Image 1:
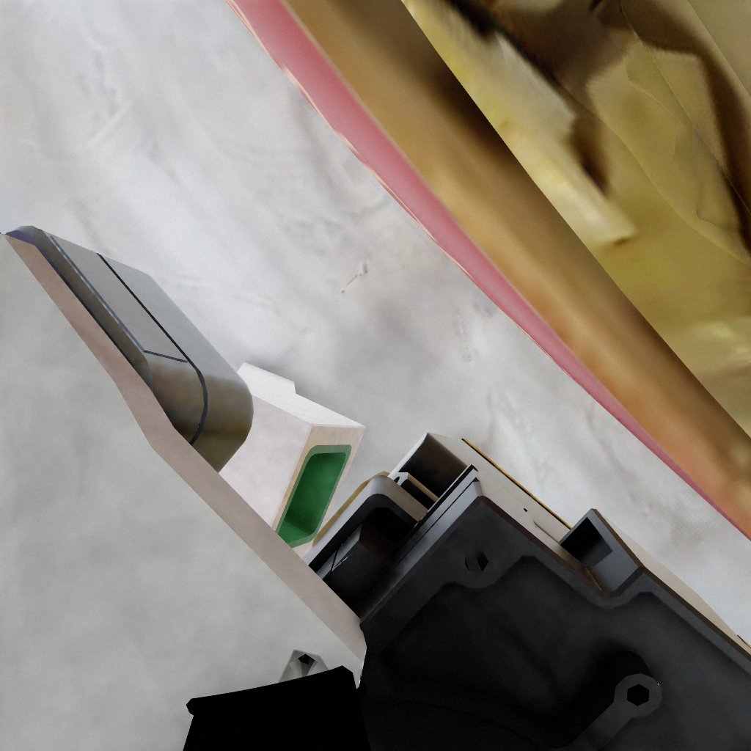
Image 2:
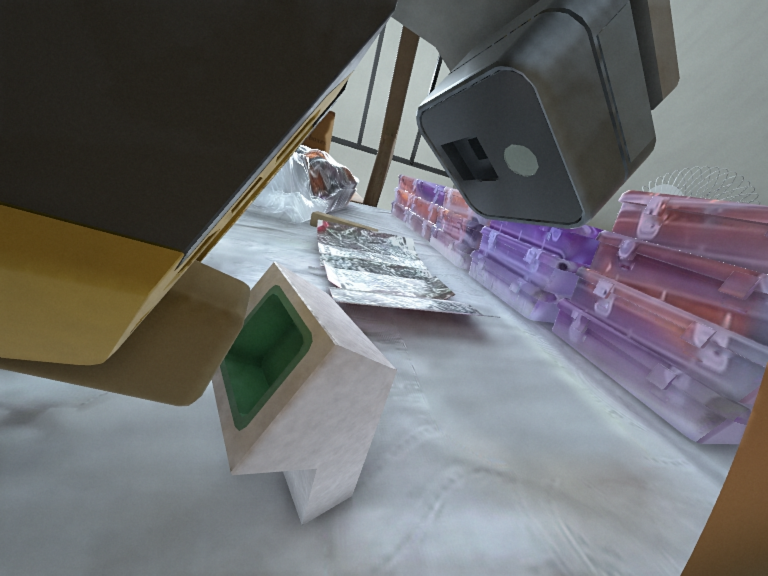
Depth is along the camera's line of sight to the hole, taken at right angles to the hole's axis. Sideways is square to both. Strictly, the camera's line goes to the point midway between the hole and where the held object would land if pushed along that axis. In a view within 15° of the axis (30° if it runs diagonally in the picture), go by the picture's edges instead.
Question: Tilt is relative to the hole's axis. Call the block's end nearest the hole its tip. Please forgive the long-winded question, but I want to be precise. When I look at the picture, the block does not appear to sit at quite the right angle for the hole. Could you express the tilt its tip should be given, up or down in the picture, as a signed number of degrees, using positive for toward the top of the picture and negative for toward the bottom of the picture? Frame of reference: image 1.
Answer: -16°
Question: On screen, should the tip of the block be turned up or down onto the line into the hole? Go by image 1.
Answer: down
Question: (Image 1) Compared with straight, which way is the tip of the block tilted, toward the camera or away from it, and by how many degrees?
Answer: Toward the camera, 14°
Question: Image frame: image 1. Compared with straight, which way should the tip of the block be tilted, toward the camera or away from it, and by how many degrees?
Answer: Away from the camera, 14°
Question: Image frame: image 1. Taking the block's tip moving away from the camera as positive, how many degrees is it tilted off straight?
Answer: -14°
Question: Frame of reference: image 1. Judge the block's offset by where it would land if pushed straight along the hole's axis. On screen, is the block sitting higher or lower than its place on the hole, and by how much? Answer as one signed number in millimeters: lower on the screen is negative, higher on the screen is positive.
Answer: +2.9 mm
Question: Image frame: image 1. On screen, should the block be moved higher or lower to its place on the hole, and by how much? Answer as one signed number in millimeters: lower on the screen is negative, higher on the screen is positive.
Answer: -2.9 mm
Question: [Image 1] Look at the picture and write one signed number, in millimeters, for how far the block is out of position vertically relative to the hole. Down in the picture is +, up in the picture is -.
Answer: -2.9 mm
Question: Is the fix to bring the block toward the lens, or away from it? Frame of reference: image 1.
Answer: Away from the lens, 2.4 mm.
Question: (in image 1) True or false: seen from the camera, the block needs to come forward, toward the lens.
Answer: False
